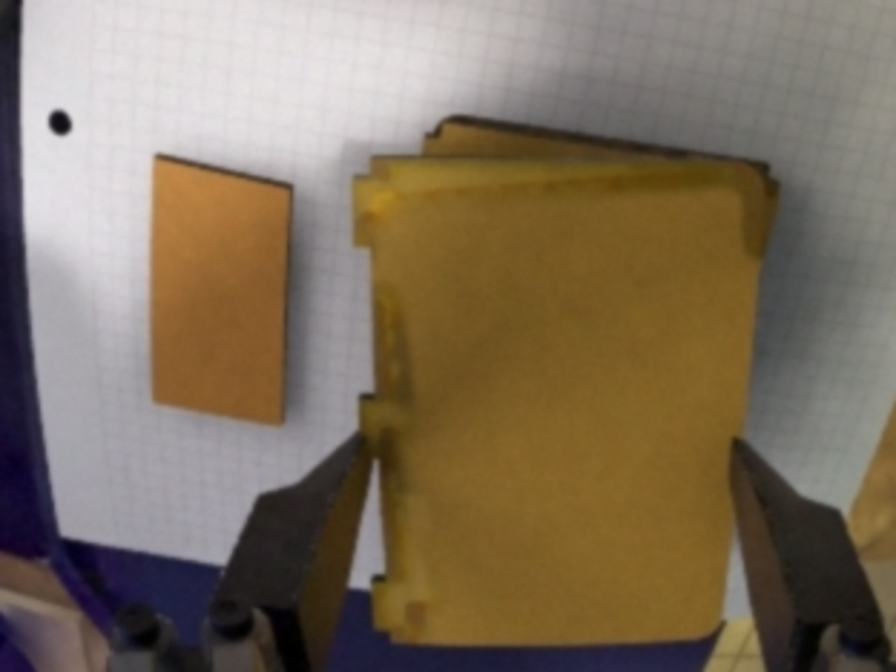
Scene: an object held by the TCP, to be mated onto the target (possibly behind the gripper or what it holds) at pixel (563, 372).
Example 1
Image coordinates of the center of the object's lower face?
(552, 425)
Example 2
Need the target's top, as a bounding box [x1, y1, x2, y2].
[377, 117, 788, 557]
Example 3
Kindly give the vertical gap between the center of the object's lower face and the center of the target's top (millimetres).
23.6 mm
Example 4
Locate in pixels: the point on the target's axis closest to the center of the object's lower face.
(570, 438)
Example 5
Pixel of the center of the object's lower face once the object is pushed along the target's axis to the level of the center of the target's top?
(547, 360)
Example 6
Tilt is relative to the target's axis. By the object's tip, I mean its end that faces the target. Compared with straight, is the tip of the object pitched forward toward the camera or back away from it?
The tip is pitched back away from the camera.
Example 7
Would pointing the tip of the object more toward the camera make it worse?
No
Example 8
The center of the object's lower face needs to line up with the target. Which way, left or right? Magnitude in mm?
right, 3.2 mm
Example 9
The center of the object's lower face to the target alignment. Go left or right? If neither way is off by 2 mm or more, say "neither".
right
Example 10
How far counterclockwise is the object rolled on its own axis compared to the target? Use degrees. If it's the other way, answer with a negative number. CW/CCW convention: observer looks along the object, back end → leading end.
+8
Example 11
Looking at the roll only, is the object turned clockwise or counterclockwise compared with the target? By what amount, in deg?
counterclockwise, 8°
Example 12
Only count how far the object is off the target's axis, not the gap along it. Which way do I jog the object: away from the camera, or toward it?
away
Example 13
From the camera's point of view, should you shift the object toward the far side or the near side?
The far side
